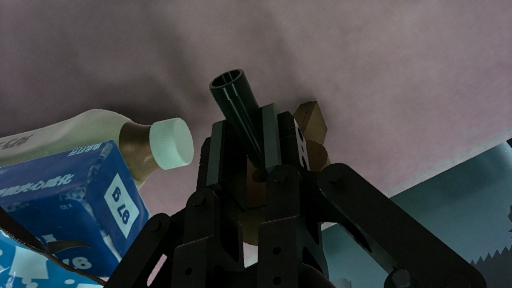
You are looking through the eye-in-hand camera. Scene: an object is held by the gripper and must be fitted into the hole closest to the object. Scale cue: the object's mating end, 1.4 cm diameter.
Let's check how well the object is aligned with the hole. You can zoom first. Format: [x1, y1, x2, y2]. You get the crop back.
[180, 20, 420, 260]
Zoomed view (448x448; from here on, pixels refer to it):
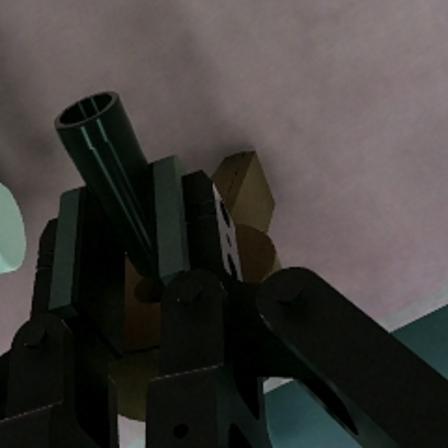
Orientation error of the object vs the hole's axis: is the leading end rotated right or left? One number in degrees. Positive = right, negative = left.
1
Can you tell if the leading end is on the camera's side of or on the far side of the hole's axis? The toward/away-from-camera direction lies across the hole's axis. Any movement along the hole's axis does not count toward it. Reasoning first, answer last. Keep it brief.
Leading end at [160, 261], hole at [167, 281]
Gap along the axis ≈ 12.7 mm
Pushed straight in, it lands at [178, 303]
Its miss has a component of 24.7 px towards the camera
Scale that way ≈ 1.8 px/mm
Offset = 24.7 / 1.8 = 13.7 mm
So: camera's side
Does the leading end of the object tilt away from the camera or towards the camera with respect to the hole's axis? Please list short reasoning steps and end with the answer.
Leading end at [160, 261]
30 mm back along its center line: [110, 159]
If it were straight, that would be at [111, 154]
The difference has a component of 4.0 px towards the camera
At about 1.27 px/mm, that's 4.0 / 1.27 = 3.1 mm
Its back end leans asin(3.1 / 30) = 6° that way, so its leading end points away from the camera
So: away
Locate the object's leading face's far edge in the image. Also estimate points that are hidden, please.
[154, 249]
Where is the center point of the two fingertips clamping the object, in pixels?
[135, 219]
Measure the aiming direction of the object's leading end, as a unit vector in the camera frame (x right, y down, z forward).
[0.39, 0.79, 0.48]
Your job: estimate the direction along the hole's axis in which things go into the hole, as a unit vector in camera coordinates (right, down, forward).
[0.38, 0.84, 0.39]
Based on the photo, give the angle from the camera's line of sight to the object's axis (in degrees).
59°
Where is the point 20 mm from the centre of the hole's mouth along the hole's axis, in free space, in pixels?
[138, 218]
